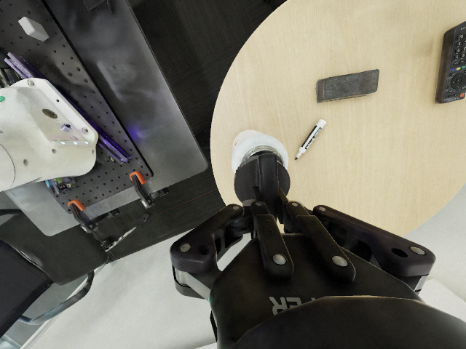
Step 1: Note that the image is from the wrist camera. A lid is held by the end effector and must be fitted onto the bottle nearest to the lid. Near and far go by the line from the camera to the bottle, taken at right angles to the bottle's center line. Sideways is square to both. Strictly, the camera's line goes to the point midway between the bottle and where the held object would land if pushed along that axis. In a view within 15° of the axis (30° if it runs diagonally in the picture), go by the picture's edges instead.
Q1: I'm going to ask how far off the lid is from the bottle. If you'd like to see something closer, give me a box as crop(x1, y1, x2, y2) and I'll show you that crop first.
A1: crop(210, 130, 310, 230)
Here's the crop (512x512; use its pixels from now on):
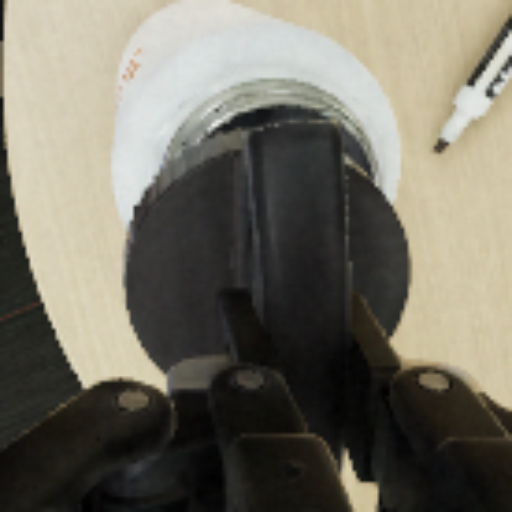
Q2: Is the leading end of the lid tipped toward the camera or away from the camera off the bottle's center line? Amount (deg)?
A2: 0 deg
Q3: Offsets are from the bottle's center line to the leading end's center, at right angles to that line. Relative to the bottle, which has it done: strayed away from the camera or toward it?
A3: away
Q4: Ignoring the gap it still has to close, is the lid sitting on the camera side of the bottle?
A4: No
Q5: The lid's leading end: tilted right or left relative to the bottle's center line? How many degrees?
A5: right, 1 deg
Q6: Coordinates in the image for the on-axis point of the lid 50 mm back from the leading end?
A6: (290, 342)
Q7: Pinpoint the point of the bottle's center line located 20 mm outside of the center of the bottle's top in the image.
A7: (290, 227)
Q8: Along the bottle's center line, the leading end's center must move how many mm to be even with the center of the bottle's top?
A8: Unclear at this size: roughly 0 to 21 mm. A closer look would settle it.
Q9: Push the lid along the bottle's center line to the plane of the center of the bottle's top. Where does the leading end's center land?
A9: (246, 238)
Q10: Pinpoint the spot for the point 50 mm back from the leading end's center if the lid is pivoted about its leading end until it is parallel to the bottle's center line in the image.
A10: (291, 339)
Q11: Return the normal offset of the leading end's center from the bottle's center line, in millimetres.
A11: 12.2 mm
